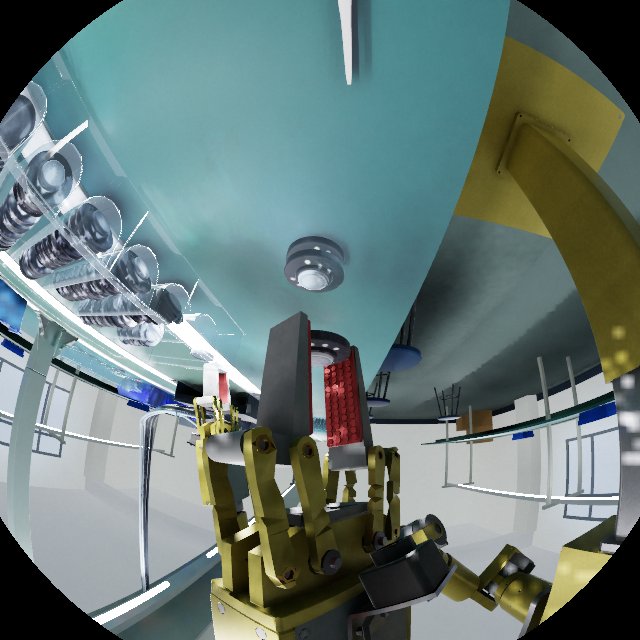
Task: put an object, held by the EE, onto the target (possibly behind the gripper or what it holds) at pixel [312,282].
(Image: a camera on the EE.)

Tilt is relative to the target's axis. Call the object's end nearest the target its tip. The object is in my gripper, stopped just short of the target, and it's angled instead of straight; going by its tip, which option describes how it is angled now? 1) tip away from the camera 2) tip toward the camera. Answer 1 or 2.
1
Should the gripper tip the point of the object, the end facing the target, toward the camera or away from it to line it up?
Toward the camera
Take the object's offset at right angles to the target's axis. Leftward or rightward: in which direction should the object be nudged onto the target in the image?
Leftward
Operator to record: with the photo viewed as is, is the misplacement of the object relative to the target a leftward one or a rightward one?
Rightward
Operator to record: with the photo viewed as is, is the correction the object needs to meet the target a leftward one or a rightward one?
Leftward
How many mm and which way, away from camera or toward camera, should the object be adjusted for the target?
10.2 mm toward the camera.
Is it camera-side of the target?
No.
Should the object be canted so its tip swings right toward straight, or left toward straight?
Right
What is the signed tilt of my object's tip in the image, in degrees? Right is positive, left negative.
-2°
